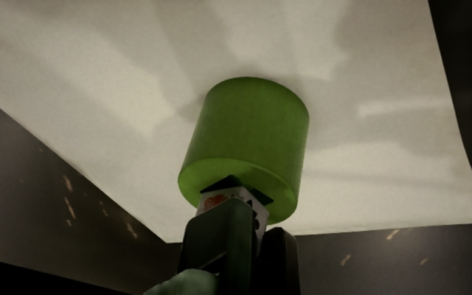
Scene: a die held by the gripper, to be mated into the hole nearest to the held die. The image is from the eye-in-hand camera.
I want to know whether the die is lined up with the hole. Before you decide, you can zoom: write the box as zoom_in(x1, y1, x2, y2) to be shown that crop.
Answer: zoom_in(160, 120, 300, 260)
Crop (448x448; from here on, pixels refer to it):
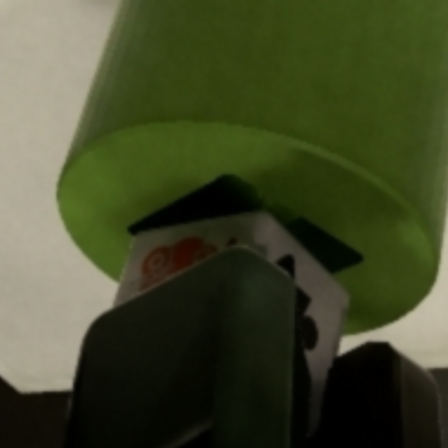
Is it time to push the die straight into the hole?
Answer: Not yet. Roll the die 17° counterclockwise, as seen from its tail end. Then guide it straight in.
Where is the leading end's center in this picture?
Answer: [243, 260]
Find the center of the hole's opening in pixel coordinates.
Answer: [243, 243]
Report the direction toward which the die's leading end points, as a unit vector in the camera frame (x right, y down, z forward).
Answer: [0.21, -0.79, 0.58]
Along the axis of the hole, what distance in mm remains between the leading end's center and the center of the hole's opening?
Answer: 1.8 mm
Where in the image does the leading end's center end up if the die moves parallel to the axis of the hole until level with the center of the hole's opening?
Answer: [247, 244]
